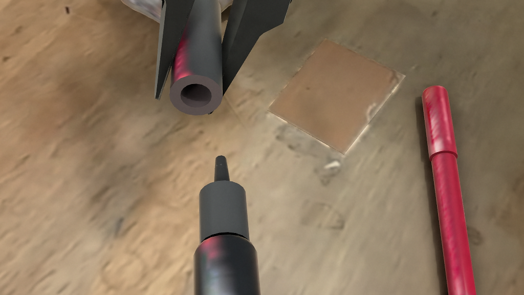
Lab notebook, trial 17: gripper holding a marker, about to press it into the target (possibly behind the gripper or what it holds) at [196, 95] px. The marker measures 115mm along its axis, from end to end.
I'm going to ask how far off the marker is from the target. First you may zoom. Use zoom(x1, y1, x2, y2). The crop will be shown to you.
zoom(120, 60, 330, 270)
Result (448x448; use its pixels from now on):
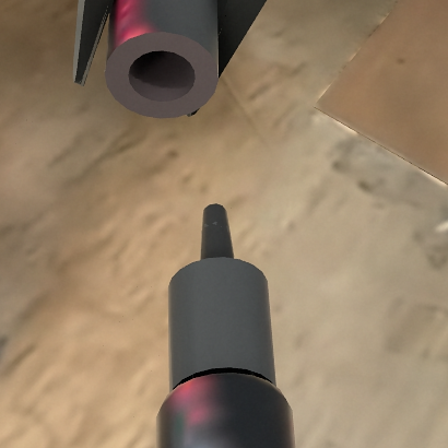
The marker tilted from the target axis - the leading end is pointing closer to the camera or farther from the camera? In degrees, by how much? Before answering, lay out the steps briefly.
If it were straight, the marker would be seen about 47° from end-on
It's seen about 48° from end-on
Its back end leans 48 - 47 = 1° farther from the camera, so its leading end points closer to the camera
=> 1° closer
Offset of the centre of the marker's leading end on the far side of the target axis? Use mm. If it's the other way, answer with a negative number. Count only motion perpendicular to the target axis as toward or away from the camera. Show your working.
Leading end at (214, 210), target at (161, 76)
Gap along the axis ≈ 23.4 mm
Pushed straight in, it lands at (213, 86)
Its miss has a component of 8.5 px farther from the camera
Scale that way ≈ 5.58 px/mm
Offset = 8.5 / 5.58 = 1.5 mm
=> +1.5
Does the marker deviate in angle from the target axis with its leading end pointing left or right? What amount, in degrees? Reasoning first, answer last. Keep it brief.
Leading end at (214, 210)
30 mm back along its center line: (224, 419)
If it were straight, that would be at (217, 415)
The difference has a component of 7.4 px right
At about 9.4 px/mm, that's 7.4 / 9.4 = 0.8 mm
Its back end leans asin(0.8 / 30) = 2° that way, so its leading end points left
=> 2° left
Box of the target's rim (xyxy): [128, 50, 195, 101]
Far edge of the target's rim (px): (162, 101)
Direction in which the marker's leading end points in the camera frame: [-0.08, -0.73, 0.68]
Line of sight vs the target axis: 40°
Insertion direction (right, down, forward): [-0.06, -0.71, 0.70]
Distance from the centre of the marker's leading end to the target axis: 7.1 mm
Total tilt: 2°
